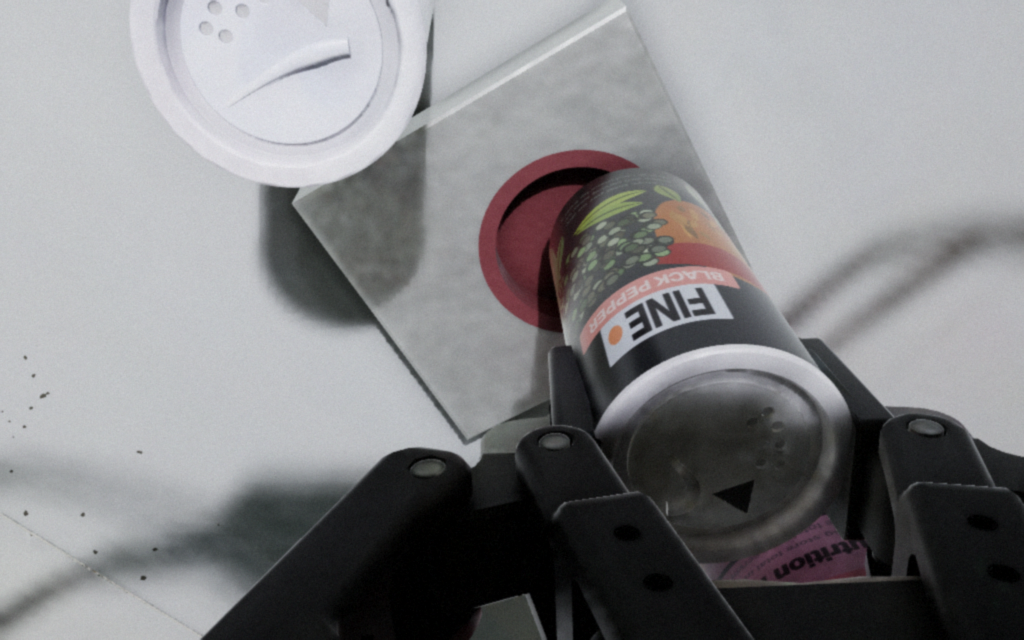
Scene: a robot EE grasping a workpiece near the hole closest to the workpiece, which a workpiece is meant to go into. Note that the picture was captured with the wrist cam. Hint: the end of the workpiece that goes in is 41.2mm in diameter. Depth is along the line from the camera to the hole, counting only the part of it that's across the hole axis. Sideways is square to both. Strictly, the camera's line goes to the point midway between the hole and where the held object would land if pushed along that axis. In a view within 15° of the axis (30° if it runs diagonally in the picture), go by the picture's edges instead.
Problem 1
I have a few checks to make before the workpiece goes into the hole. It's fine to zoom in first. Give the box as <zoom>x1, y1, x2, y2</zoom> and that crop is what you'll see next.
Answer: <zoom>370, 100, 860, 590</zoom>
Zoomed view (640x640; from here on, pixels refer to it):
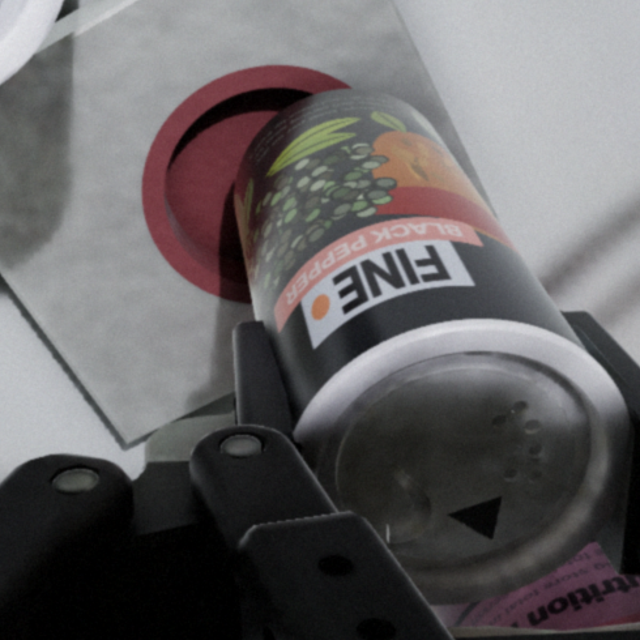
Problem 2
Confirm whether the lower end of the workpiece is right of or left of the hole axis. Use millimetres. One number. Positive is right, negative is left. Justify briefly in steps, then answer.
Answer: Leading end at (342, 192), hole at (271, 191)
Gap along the axis ≈ 6.6 mm
Pushed straight in, it lands at (336, 179)
Its miss has a component of 65.7 px right
Scale that way ≈ 5.16 px/mm
Offset = 65.7 / 5.16 = 12.7 mm
=> 12.7
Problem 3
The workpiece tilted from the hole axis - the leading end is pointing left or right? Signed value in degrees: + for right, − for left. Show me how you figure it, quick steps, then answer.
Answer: Leading end at (342, 192)
50 mm back along its center line: (395, 324)
If it were straight, that would be at (397, 324)
The difference has a component of 2.1 px left
At about 6.75 px/mm, that's 2.1 / 6.75 = 0.3 mm
Its rear end leans asin(0.3 / 50) = 0° that way
=> 0
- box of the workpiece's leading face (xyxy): [234, 88, 450, 288]
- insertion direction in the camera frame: [-0.04, -0.47, 0.88]
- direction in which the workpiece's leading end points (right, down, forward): [-0.04, -0.47, 0.88]
